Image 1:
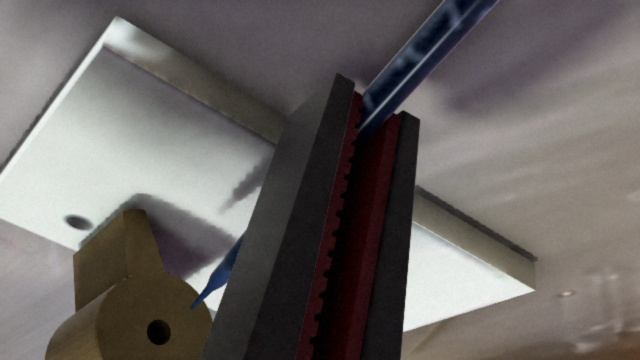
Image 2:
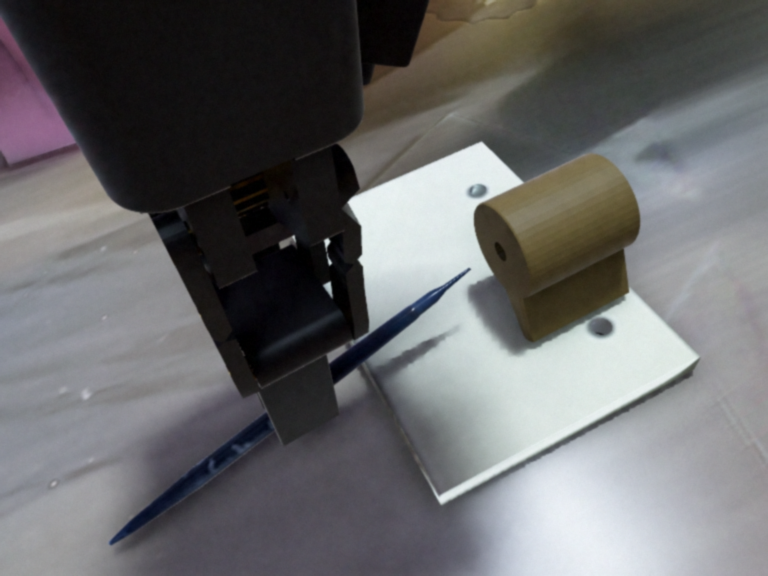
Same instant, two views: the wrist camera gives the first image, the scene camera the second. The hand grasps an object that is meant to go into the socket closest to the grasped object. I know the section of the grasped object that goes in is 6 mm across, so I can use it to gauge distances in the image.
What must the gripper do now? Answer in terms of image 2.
Tilt the object's back end 11 degrees up in the image and 7 degrees toward the camera, pivoting on its leading end. Move the object 0.7 mm up in the image and 6.9 mm toward the camera. Then slide it straight in.
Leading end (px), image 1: [191, 308]
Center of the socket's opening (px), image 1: [159, 332]
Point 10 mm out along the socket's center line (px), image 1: [174, 324]
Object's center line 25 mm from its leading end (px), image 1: [231, 264]
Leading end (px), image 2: [470, 268]
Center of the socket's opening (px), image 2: [500, 251]
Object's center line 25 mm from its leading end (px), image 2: [416, 309]
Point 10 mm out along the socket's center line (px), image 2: [476, 263]
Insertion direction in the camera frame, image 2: [0.89, -0.43, 0.16]
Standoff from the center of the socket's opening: 10.8 mm
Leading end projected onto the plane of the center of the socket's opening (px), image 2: [495, 256]
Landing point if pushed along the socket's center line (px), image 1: [174, 317]
